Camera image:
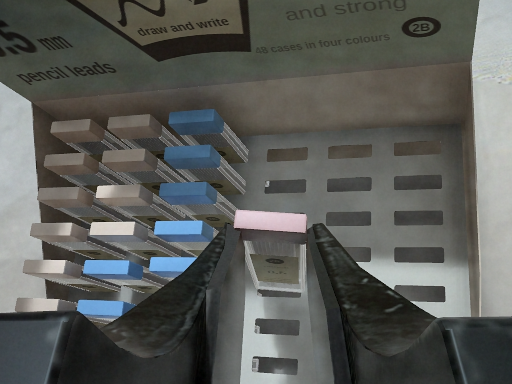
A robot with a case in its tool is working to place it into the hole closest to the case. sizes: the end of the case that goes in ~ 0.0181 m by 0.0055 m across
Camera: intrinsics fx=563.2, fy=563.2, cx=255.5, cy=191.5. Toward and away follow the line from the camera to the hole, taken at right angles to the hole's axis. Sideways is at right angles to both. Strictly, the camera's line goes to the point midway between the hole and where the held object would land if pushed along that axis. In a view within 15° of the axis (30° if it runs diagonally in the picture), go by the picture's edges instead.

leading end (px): (280, 284)
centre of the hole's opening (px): (279, 289)
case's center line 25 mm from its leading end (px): (277, 267)
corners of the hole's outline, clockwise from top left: (257, 281), (301, 282), (301, 298), (256, 296)
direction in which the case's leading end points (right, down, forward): [0.07, 0.37, 0.93]
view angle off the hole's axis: 17.7 deg
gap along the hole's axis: 9.4 mm
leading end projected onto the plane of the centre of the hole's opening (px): (286, 288)

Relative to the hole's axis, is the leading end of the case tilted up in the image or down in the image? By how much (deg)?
down, 9.2 deg

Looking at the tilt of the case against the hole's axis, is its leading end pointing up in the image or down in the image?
down

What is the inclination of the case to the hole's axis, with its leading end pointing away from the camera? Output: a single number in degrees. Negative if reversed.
+9.8

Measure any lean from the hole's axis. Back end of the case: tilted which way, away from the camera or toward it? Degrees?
Toward the camera, 9.8°

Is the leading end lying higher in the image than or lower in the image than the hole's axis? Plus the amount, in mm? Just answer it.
higher, 2.0 mm

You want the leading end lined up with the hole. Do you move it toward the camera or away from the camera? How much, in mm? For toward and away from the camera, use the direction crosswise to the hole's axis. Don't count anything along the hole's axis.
away, 2.3 mm

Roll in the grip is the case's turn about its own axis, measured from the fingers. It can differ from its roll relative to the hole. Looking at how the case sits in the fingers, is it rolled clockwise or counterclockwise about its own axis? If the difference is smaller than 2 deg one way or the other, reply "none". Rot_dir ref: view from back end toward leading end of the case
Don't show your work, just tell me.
clockwise

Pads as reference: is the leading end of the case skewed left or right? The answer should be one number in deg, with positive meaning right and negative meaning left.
+2.0
